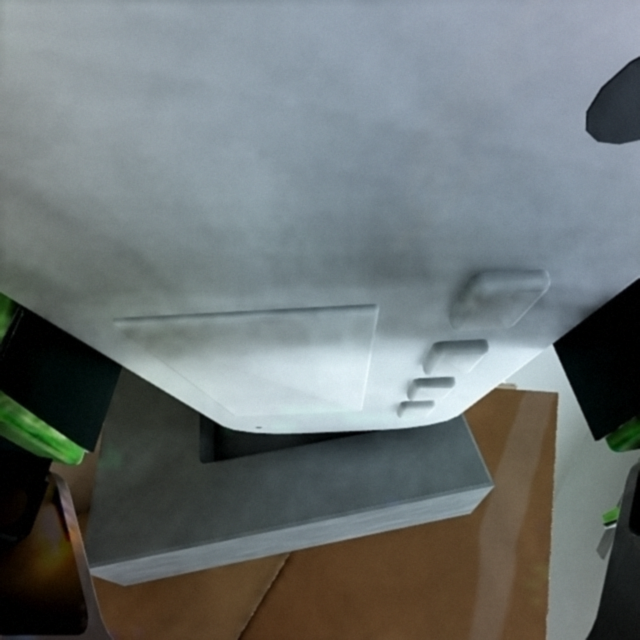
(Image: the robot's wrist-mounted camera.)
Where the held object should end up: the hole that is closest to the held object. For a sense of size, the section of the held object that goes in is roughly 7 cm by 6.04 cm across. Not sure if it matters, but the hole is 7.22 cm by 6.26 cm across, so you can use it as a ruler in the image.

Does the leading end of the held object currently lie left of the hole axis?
No

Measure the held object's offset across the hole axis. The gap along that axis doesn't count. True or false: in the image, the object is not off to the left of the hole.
True

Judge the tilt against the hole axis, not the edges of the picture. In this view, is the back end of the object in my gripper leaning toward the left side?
Yes

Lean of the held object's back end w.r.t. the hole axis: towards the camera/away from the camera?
Towards

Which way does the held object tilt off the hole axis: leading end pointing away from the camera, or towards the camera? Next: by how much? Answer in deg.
Away, 15.7°

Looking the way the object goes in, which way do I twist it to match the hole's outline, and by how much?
Counterclockwise, 9.1°
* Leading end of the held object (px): [335, 347]
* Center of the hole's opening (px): [294, 367]
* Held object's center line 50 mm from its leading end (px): [330, 280]
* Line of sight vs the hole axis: 33.3°
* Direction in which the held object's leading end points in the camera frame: [0.06, 0.40, 0.92]
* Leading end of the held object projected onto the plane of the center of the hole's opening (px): [335, 365]
